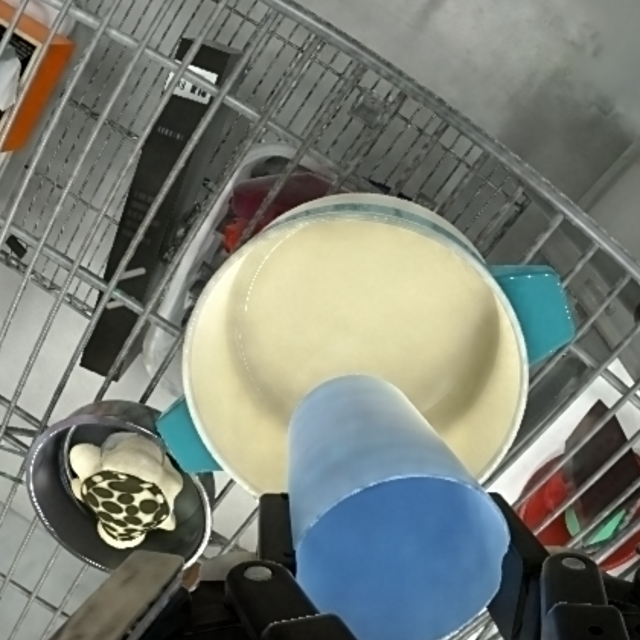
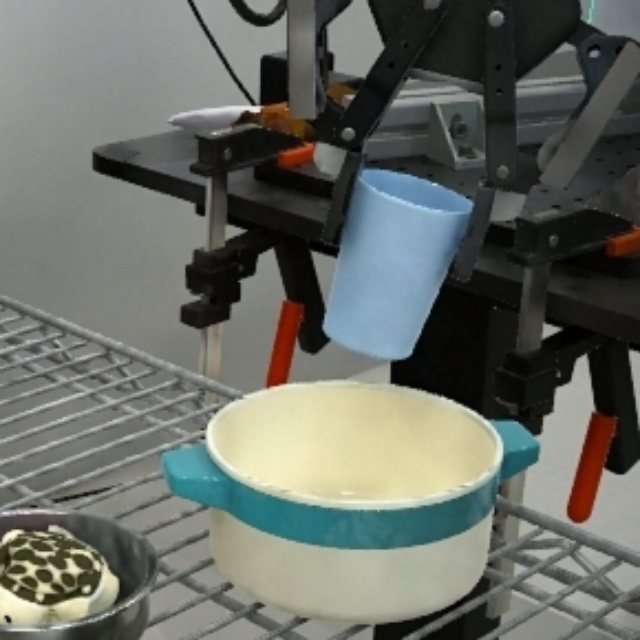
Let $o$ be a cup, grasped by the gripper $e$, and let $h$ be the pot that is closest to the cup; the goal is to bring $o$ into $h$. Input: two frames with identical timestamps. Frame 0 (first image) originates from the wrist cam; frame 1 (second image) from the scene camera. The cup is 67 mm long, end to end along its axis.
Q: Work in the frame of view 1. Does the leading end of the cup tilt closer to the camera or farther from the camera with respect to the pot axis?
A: farther
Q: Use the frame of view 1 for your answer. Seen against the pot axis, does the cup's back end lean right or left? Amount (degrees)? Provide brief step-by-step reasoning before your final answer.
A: Leading end at [351, 432]
50 mm back along its center line: [387, 530]
If it were straight, that would be at [334, 540]
The difference has a component of 49.7 px right
At about 4.31 px/mm, that's 49.7 / 4.31 = 11.5 mm
Its back end leans asin(11.5 / 50) = 13° that way, so its leading end points left
So: right, 13°
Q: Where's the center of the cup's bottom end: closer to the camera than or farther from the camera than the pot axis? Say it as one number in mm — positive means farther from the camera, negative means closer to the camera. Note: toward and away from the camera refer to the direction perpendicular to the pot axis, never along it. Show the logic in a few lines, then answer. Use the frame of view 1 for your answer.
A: View 1: leading end at [351, 432], pot at [352, 388]
View 2: leading end at [366, 341], pot at [353, 436]
Let g be the gap along the axis, d the offset away from view 1's camera, and s the offset to the right in view 1
s ≈ 1.8 mm
In view 1 it looks 12.6 mm out along the axis: 0.45 g + 0.89 d - 0.01 s = 12.6
In view 2 it looks 39.5 mm out along the axis: 0.91 g - 0.41 d - 0.08 s = 39.5
Solving: g = 40.7 mm, d = -6.4 mm
So: -6.4
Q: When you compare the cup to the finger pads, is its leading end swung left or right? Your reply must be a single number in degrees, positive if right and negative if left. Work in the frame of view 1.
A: -3
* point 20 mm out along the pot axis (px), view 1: [348, 416]
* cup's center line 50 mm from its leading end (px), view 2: [403, 229]
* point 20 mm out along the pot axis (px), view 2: [355, 392]
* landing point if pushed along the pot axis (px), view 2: [360, 431]
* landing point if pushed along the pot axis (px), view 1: [360, 373]
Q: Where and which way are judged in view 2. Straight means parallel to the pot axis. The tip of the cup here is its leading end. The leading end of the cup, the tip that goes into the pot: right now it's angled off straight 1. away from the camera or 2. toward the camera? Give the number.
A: 2
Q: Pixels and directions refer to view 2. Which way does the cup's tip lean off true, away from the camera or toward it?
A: Toward
